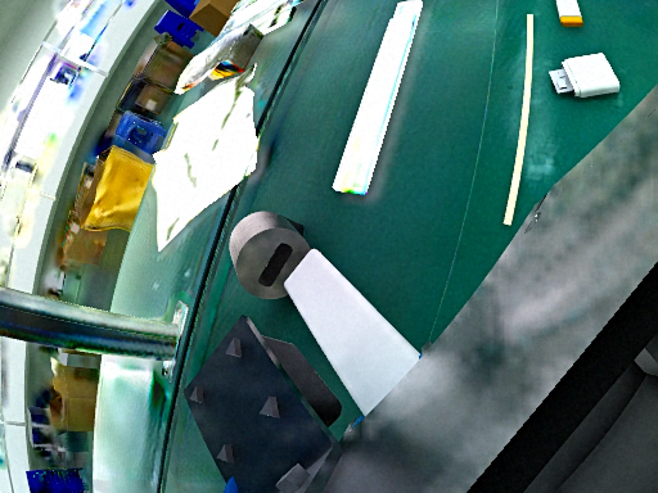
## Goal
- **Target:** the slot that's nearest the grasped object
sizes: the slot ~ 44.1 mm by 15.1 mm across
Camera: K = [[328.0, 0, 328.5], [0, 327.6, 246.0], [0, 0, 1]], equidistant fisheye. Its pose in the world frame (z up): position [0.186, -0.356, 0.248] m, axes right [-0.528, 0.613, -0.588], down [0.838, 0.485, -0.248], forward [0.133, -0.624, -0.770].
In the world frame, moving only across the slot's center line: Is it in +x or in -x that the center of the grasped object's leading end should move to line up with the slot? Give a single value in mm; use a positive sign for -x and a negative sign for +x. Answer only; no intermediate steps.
-14.2
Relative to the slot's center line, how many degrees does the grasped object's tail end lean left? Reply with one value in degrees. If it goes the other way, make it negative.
0
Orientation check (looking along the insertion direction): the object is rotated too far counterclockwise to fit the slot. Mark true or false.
False
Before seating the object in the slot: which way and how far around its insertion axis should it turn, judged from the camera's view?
counterclockwise 8°
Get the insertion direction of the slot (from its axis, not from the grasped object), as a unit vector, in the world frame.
[0.00, -0.94, -0.33]
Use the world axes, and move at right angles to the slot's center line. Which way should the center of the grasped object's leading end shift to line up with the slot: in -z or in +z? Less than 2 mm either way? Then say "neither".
+z
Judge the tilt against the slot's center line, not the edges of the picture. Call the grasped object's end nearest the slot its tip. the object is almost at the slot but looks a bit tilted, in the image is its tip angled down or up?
its tip is angled down.
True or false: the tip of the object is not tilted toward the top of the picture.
True
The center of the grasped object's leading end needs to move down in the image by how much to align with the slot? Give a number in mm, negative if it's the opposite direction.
5.5
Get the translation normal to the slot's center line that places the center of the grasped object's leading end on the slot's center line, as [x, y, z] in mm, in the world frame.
[14.2, -3.5, 10.1]
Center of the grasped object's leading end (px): (302, 270)
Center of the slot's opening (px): (275, 265)
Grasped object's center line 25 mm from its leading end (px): (312, 283)
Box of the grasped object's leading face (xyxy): [282, 246, 323, 292]
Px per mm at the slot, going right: 1.1
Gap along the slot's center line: 27.0 mm
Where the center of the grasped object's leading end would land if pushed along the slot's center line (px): (293, 256)
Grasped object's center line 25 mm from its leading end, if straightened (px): (313, 284)
